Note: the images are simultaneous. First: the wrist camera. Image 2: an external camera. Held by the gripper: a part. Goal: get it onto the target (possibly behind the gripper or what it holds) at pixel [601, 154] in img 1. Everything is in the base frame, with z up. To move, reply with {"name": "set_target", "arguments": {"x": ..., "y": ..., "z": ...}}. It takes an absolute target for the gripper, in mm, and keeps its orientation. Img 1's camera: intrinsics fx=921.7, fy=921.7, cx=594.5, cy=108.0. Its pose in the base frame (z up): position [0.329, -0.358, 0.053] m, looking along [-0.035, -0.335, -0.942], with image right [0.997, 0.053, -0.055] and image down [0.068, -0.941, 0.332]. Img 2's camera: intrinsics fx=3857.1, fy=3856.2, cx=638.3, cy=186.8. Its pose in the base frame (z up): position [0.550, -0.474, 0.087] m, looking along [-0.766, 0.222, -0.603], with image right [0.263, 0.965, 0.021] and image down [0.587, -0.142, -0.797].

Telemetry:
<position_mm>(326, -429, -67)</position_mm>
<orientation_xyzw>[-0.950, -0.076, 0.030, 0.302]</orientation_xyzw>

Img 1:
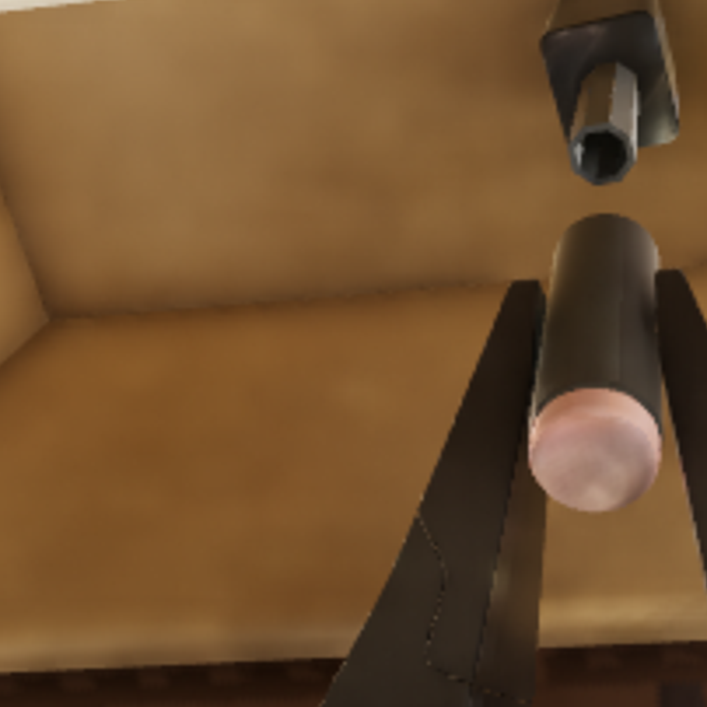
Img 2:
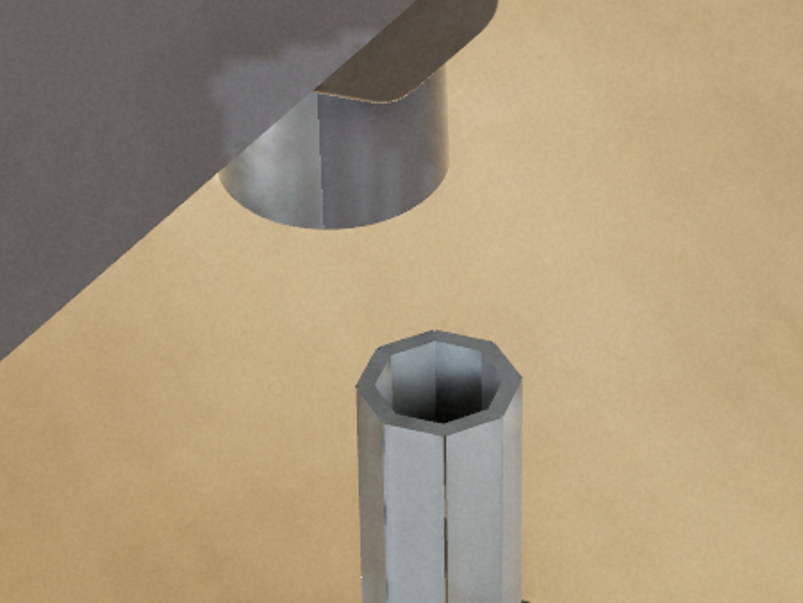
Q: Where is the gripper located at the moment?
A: (326, -429, -67)
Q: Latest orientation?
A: [-0.950, -0.076, 0.030, 0.302]
